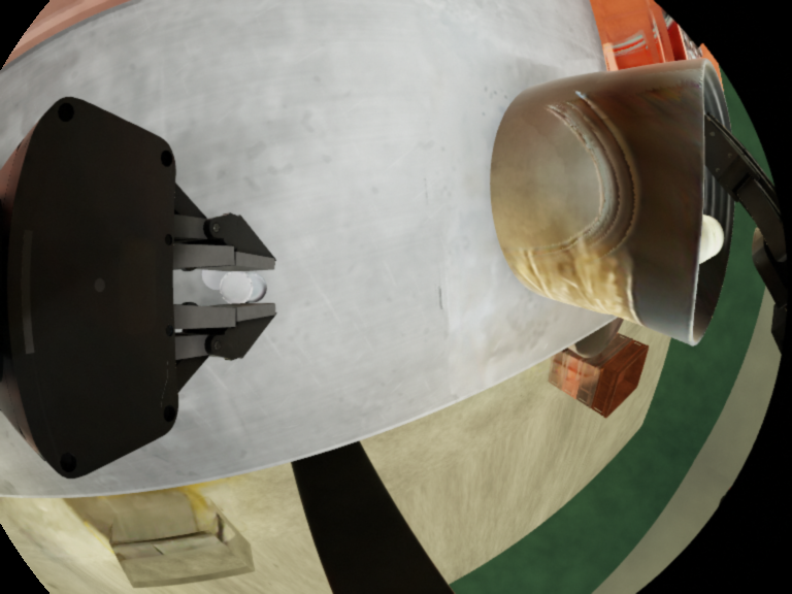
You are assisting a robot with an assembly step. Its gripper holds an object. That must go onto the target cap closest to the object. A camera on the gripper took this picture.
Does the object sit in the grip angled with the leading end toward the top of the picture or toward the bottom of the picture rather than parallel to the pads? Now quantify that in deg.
Can't tell exactly from this view: somewhere between 12 degrees up and 36 degrees down. A closer look or another angle would help.
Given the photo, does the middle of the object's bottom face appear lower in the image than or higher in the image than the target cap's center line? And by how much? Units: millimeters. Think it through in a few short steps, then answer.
Leading end at (236, 287), target cap at (251, 288)
Gap along the axis ≈ 18.0 mm
Pushed straight on, it lands at (238, 280)
Its miss has a component of 9.9 px toward the top of the picture
Scale that way ≈ 1.58 px/mm
Offset = 9.9 / 1.58 = 6.3 mm
Final answer: Higher, 6.3 mm
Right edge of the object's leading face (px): (253, 285)
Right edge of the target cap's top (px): (266, 286)
